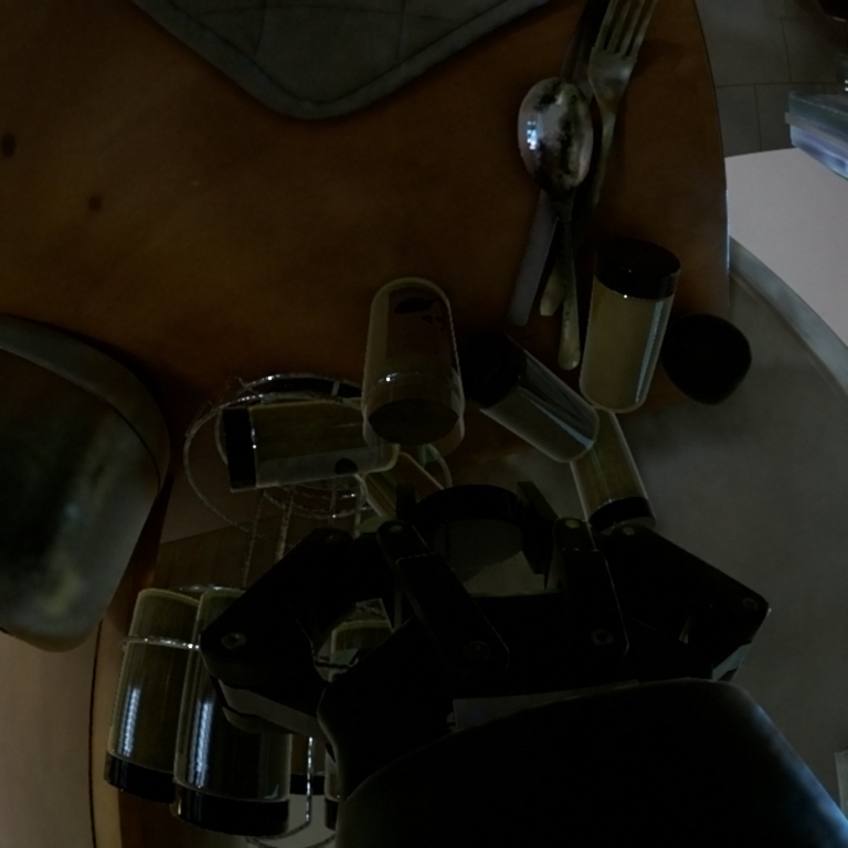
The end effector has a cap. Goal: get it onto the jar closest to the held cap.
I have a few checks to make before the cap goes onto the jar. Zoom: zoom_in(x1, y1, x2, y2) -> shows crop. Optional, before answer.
zoom_in(310, 310, 580, 580)
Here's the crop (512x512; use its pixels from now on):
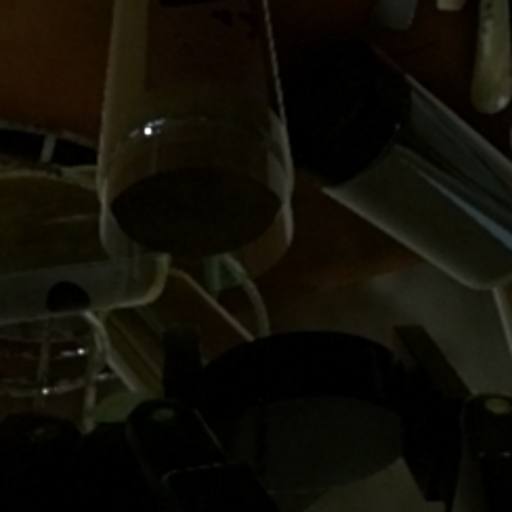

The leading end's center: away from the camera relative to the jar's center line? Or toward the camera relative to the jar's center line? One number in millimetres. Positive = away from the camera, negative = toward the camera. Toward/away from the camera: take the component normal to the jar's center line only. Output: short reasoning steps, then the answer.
Leading end at (300, 390), jar at (195, 203)
Gap along the axis ≈ 37.2 mm
Pushed straight on, it lands at (283, 250)
Its miss has a component of 54.0 px away from the camera
Scale that way ≈ 2.92 px/mm
Offset = 54.0 / 2.92 = 18.5 mm
=> 18.5
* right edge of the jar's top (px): (282, 196)
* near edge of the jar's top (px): (186, 139)
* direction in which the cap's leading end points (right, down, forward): [-0.01, -0.73, 0.68]
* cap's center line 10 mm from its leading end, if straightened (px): (304, 434)
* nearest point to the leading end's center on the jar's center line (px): (200, 350)
